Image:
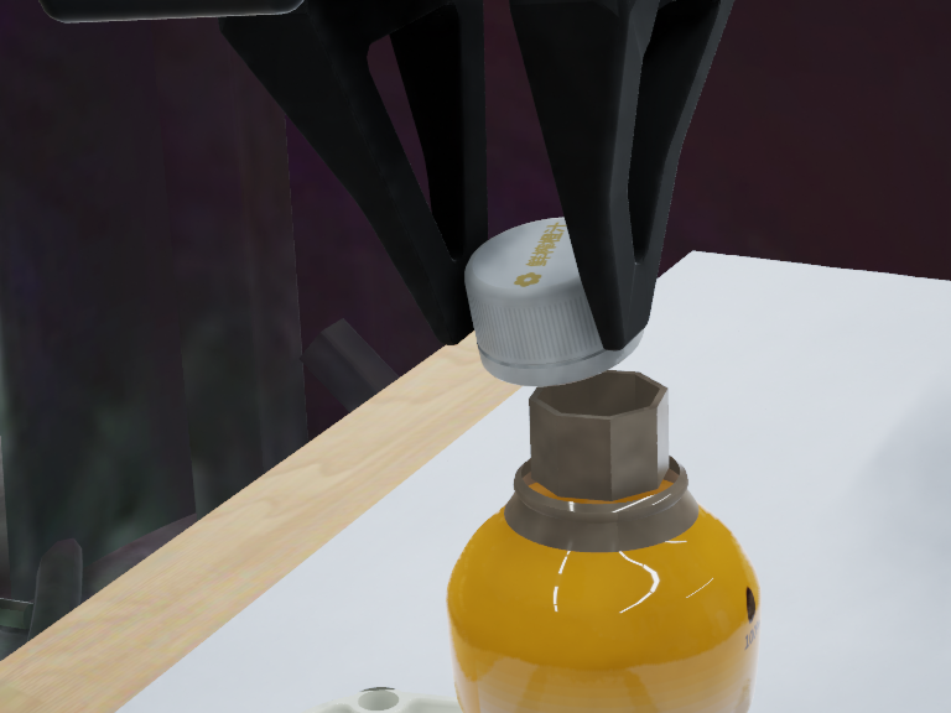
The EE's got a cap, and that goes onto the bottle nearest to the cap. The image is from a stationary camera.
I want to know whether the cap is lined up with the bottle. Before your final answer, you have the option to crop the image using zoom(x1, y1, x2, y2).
zoom(380, 160, 730, 510)
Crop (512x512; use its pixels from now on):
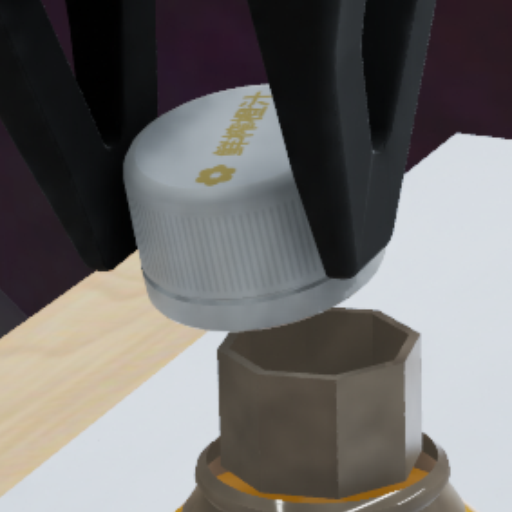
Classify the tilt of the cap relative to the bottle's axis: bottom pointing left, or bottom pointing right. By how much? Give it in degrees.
10° right
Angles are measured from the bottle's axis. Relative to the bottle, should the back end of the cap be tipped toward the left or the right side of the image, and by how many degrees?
Toward the right side, 10 degrees
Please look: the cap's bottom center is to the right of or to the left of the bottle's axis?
Left
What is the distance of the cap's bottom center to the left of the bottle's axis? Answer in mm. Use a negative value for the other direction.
6.5
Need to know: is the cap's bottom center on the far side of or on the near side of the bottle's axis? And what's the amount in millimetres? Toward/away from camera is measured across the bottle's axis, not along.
9.2 mm to the far side
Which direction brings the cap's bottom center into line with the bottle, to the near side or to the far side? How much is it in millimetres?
9.2 mm to the near side
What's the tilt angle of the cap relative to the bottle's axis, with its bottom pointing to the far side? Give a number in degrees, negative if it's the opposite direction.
9
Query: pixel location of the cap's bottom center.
(266, 267)
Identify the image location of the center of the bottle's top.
(319, 341)
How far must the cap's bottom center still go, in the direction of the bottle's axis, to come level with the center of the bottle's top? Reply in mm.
6.6 mm
